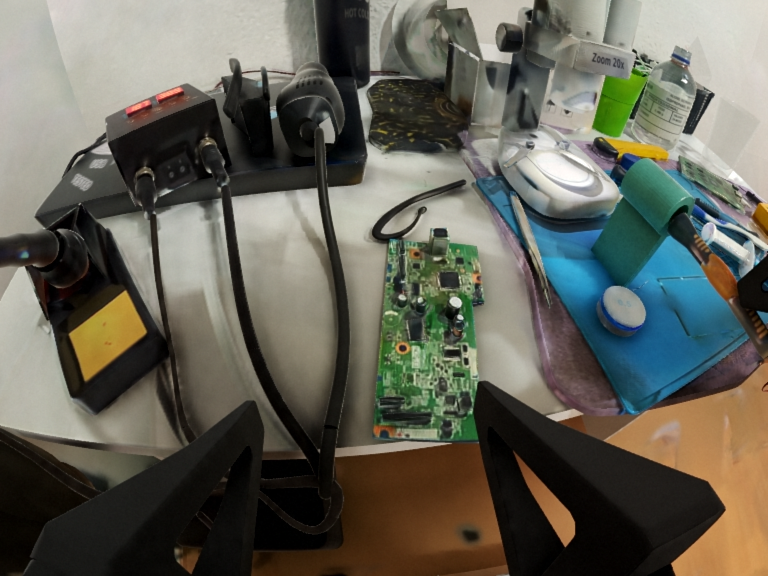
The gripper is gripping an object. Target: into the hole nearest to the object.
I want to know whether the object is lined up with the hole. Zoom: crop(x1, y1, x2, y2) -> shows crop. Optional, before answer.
crop(620, 190, 740, 310)
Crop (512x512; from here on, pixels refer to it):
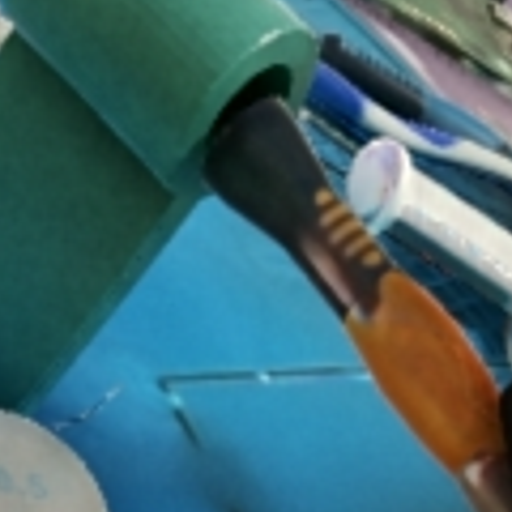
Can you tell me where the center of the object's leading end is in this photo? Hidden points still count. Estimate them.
(234, 133)
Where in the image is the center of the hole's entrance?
(247, 118)
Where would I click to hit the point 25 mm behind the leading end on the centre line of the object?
(337, 254)
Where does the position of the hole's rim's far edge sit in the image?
(264, 136)
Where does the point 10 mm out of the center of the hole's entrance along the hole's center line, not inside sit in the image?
(290, 163)
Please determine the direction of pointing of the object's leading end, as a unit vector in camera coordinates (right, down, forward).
[-0.25, -0.76, 0.60]
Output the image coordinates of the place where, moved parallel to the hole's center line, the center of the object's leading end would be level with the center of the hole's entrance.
(231, 130)
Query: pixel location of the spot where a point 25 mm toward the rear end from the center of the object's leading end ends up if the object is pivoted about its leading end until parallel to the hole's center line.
(340, 250)
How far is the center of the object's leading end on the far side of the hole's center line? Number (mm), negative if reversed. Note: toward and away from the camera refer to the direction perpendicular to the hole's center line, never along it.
-2
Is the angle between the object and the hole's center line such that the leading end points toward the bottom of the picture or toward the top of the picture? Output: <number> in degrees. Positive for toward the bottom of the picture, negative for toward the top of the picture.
-2
